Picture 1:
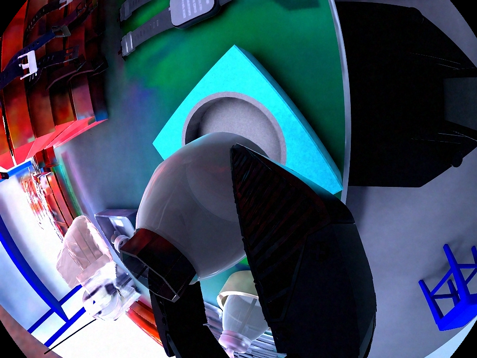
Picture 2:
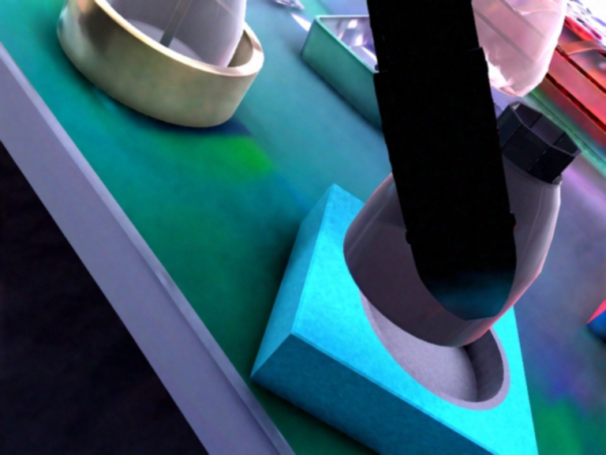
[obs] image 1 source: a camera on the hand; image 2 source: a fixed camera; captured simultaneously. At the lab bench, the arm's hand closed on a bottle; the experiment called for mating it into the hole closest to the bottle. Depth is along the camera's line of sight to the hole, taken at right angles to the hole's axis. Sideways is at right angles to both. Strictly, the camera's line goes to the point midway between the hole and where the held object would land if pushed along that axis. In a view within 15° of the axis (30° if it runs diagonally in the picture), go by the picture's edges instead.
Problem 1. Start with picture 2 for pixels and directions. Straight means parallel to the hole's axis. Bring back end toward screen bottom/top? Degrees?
Toward screen bottom, 3°
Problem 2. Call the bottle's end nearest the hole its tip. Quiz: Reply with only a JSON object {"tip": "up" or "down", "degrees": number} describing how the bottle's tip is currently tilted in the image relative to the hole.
{"tip": "down", "degrees": 3}
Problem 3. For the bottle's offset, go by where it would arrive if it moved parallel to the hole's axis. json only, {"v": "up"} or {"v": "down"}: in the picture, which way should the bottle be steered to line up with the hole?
{"v": "down"}
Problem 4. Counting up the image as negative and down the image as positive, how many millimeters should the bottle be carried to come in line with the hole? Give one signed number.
+19 mm
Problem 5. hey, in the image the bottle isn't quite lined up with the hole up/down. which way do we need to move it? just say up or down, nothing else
down
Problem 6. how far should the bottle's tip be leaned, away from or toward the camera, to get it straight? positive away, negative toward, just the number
-2°
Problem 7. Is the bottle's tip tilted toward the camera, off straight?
No.
